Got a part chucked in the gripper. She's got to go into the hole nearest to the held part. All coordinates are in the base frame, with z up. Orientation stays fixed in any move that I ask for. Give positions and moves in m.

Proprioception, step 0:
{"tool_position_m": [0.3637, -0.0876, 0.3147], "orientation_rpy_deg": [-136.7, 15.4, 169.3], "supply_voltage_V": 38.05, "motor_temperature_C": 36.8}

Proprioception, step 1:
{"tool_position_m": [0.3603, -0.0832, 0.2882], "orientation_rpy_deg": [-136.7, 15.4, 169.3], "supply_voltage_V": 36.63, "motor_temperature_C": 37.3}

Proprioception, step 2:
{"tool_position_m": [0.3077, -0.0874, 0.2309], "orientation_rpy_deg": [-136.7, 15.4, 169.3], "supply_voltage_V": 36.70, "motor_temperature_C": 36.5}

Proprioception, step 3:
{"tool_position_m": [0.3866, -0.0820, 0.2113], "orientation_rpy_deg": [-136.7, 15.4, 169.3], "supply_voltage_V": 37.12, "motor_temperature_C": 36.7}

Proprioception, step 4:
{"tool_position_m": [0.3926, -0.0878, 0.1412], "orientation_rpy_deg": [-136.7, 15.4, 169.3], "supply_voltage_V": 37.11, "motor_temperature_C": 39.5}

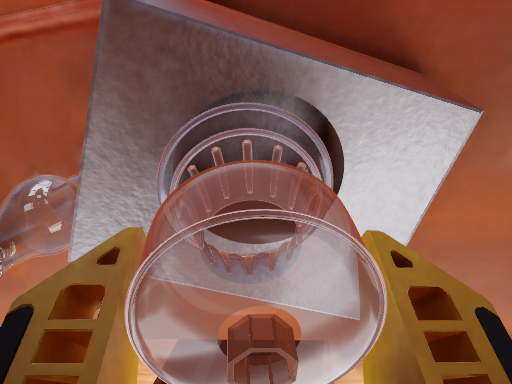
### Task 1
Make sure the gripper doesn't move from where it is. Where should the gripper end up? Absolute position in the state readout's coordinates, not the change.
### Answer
[0.3926, -0.0878, 0.1412]
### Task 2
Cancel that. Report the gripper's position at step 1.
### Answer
[0.3603, -0.0832, 0.2882]
